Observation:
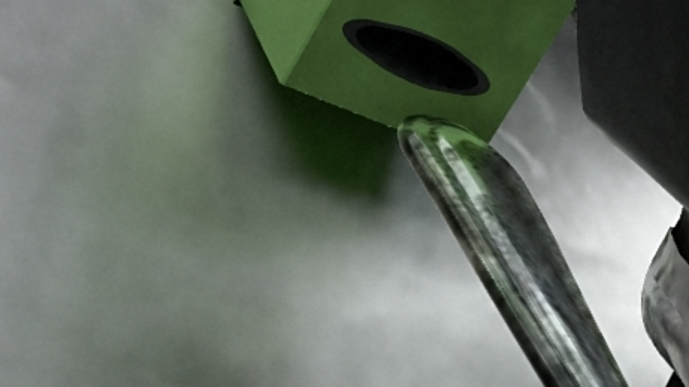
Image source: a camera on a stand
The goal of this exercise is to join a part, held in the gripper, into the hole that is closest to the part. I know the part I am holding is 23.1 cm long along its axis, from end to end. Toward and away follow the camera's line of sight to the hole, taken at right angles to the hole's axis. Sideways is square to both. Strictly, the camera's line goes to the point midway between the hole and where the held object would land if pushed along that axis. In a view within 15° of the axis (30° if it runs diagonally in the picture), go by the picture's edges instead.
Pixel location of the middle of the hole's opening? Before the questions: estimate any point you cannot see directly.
(418, 58)

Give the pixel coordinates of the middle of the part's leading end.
(443, 124)

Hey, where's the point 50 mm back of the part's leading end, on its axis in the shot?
(555, 330)

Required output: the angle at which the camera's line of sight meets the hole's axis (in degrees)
32°

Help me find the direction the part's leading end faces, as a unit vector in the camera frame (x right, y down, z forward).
[-0.35, -0.57, 0.74]

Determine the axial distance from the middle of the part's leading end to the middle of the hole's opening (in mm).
15.9 mm

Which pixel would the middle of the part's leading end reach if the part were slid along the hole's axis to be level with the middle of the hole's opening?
(413, 76)

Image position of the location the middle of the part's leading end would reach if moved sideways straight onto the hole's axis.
(448, 105)

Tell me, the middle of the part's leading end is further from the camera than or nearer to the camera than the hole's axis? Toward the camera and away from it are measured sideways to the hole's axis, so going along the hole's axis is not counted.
further

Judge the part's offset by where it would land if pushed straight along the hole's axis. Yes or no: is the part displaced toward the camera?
No

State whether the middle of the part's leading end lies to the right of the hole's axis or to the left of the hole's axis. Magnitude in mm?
left, 2.2 mm

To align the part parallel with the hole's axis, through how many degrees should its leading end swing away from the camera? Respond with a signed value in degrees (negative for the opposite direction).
2

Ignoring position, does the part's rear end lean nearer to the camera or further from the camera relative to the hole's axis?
further

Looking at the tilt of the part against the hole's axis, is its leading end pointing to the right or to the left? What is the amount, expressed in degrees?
right, 2°
